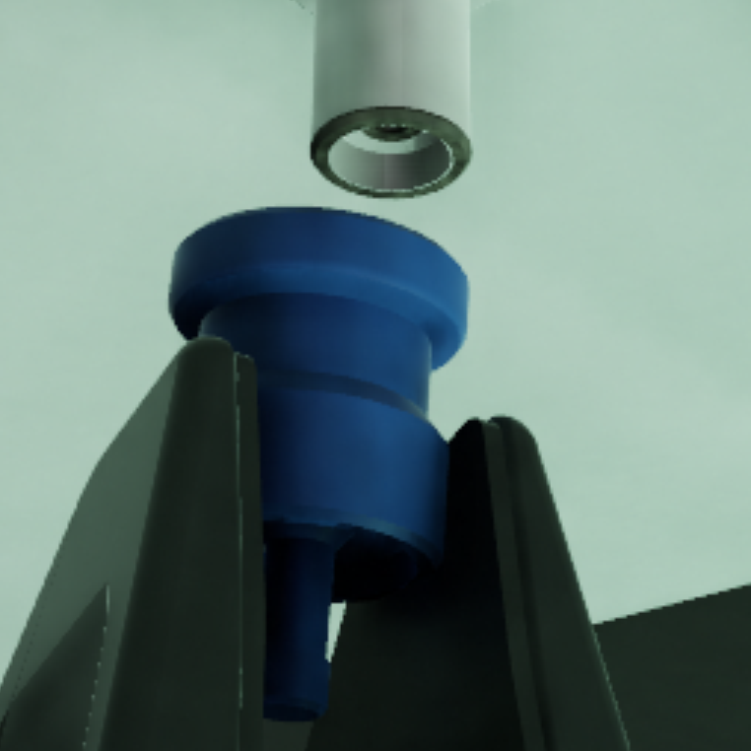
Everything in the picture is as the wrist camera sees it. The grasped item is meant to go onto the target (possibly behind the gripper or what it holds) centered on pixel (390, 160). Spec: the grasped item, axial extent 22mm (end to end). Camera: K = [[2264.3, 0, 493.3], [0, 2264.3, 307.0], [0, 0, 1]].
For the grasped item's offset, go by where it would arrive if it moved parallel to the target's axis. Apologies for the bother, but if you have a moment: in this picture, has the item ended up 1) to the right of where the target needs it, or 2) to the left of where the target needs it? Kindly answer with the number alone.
2
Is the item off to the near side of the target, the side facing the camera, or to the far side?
near
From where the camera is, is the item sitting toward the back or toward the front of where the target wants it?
front
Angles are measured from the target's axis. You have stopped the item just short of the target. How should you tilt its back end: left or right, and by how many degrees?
Right, 3°
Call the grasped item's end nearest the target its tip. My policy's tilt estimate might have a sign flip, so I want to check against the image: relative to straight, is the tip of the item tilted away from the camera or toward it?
The tip is tilted toward the camera.
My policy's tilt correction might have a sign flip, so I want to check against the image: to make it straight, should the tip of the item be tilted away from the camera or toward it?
The tip should be tilted away from the camera.
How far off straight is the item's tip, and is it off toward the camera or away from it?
4°, toward the camera
